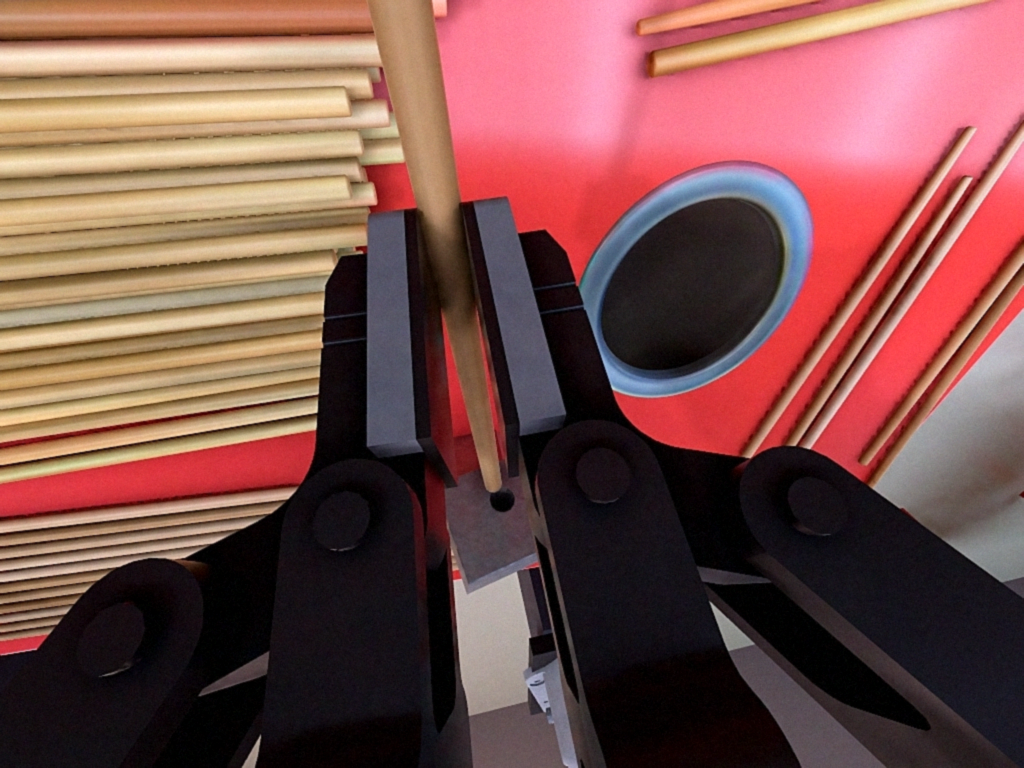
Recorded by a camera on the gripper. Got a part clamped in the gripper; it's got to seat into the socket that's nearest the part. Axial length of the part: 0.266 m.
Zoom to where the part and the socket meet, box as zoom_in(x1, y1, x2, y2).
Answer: zoom_in(460, 430, 560, 530)
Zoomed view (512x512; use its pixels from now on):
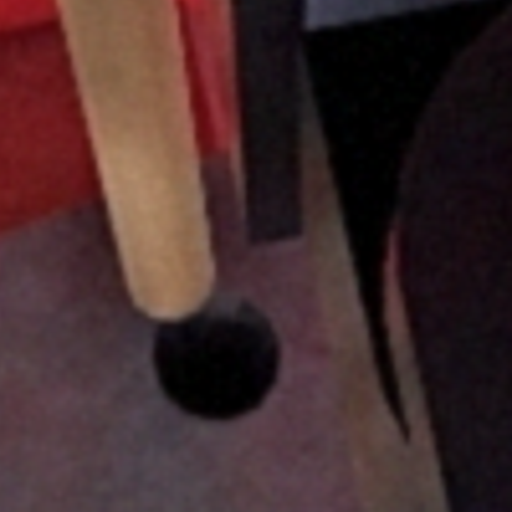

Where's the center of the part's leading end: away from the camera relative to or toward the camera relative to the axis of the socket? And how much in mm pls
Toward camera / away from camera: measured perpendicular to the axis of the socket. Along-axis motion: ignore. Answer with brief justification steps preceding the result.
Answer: Leading end at (170, 279), socket at (216, 354)
Gap along the axis ≈ 2.1 mm
Pushed straight in, it lands at (168, 287)
Its miss has a component of 52.7 px away from the camera
Scale that way ≈ 12.62 px/mm
Offset = 52.7 / 12.62 = 4.2 mm
=> 4.2 mm away

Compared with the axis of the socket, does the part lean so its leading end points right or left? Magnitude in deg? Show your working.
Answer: Leading end at (170, 279)
30 mm back along its center line: (141, 129)
If it were straight, that would be at (202, 134)
The difference has a component of 59.8 px left
At about 15.16 px/mm, that's 59.8 / 15.16 = 3.9 mm
Its rear end leans asin(3.9 / 30) = 7° that way, so its leading end points right
=> 7° right
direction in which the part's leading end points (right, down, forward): [0.03, 0.53, 0.85]
